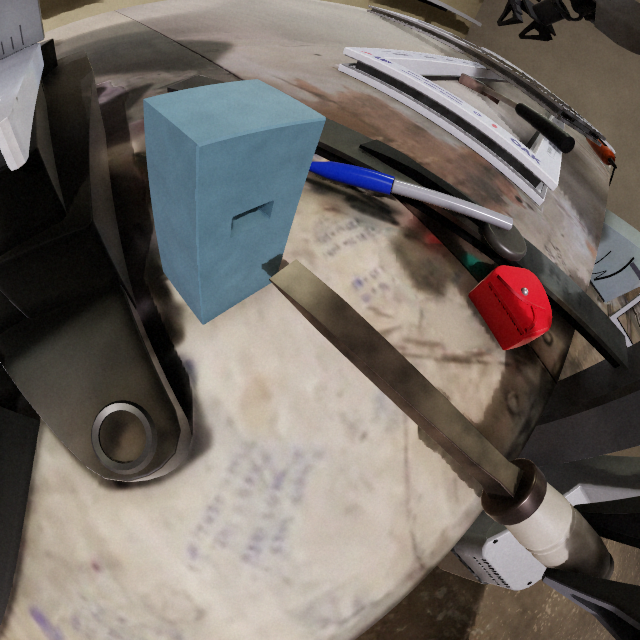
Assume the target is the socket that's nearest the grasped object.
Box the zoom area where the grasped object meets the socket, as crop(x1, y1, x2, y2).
crop(160, 180, 390, 410)
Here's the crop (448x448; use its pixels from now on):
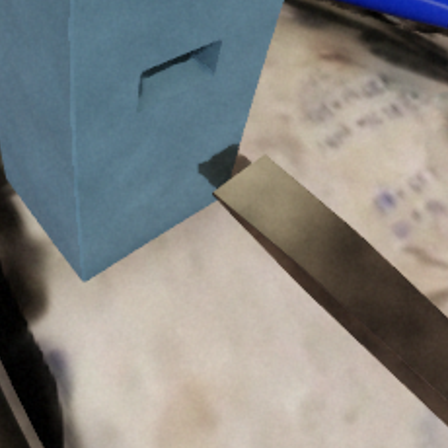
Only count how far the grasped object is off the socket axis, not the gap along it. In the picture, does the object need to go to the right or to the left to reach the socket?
It needs to go to the right.
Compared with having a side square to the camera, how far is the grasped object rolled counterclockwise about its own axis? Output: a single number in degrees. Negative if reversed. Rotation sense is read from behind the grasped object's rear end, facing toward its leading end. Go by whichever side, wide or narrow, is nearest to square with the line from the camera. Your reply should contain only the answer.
-34
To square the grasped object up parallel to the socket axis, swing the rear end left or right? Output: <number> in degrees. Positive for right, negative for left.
-2
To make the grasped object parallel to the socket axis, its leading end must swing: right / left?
Right
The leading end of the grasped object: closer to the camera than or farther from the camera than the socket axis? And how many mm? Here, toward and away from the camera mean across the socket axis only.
Closer, 0.9 mm
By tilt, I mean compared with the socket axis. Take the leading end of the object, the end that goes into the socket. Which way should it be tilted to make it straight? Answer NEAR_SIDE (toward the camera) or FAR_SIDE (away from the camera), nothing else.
FAR_SIDE
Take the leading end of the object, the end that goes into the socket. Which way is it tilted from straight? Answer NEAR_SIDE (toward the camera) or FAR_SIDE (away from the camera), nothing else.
NEAR_SIDE
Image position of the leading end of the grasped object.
(239, 173)
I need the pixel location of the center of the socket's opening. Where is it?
(179, 75)
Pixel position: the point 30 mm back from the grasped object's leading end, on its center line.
(408, 333)
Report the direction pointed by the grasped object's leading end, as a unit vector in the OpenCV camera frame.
[-0.72, -0.69, 0.08]
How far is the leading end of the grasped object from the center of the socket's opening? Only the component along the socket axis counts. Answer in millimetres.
18.0 mm
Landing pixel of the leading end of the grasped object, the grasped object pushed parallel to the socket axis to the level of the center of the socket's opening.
(158, 91)
